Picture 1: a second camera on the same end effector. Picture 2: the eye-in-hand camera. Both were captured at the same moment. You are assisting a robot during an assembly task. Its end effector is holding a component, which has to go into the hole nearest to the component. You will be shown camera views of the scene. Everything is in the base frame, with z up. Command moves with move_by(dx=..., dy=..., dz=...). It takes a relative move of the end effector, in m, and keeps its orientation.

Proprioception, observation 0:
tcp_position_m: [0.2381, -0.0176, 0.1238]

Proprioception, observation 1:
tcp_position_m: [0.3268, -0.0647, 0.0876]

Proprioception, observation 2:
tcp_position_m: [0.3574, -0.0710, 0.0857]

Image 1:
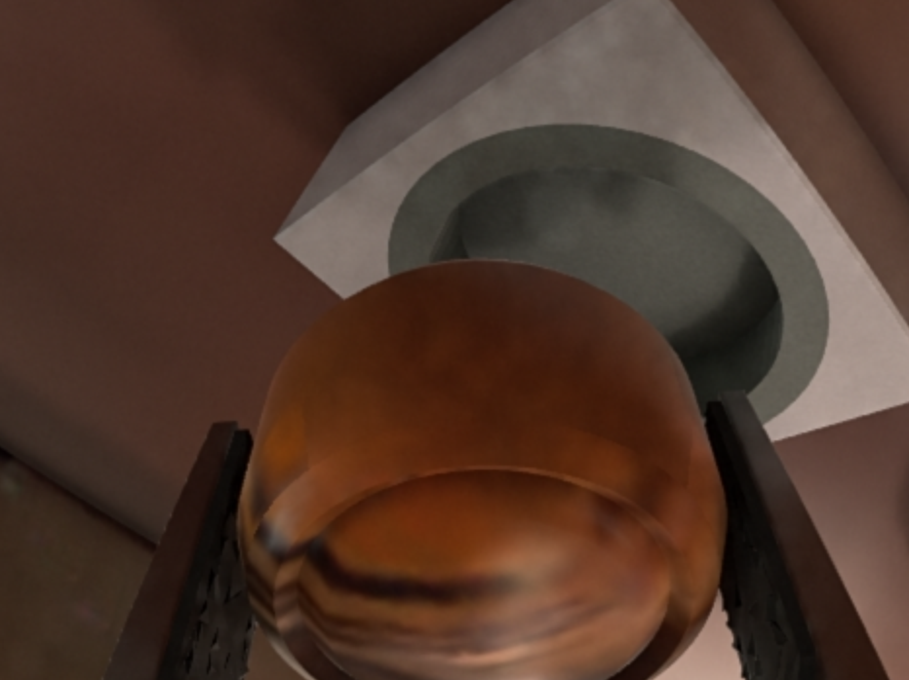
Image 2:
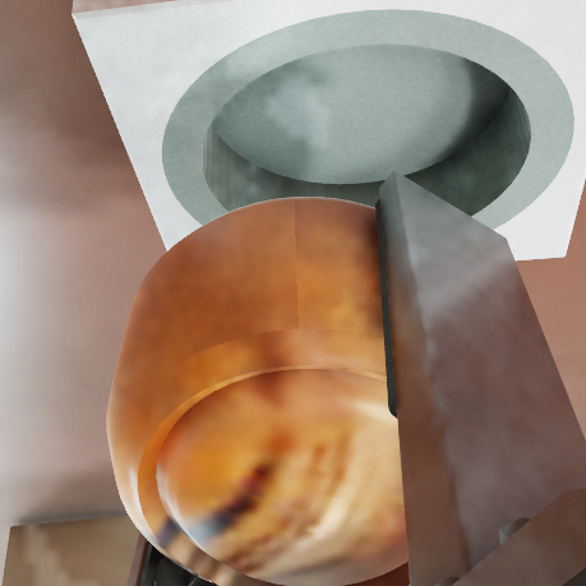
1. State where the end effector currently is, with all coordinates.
[0.3574, -0.0710, 0.0857]
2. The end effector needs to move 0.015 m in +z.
move_by(dx=0.0000, dy=0.0000, dz=0.0150)
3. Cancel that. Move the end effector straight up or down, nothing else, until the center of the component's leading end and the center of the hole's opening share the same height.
move_by(dx=0.0000, dy=0.0000, dz=-0.0381)
